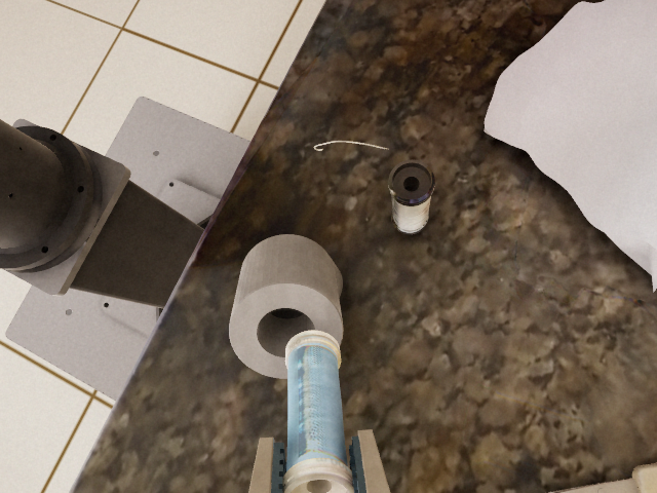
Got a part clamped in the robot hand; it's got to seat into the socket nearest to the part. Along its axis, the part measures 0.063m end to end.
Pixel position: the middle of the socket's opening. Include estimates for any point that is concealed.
x=286, y=333
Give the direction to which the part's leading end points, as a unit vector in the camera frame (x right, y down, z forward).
[-0.06, -0.50, 0.86]
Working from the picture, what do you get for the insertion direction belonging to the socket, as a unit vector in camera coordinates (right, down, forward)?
[-0.05, -0.40, 0.91]
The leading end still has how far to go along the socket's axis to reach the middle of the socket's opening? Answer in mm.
12 mm
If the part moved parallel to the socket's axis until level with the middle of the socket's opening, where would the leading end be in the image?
x=311, y=332
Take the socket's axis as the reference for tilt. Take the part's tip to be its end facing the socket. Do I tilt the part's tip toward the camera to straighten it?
No.
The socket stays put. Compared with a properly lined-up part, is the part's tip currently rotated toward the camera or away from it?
The tip is rotated 6.3° toward the camera.
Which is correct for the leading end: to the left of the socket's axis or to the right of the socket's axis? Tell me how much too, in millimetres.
right, 10 mm
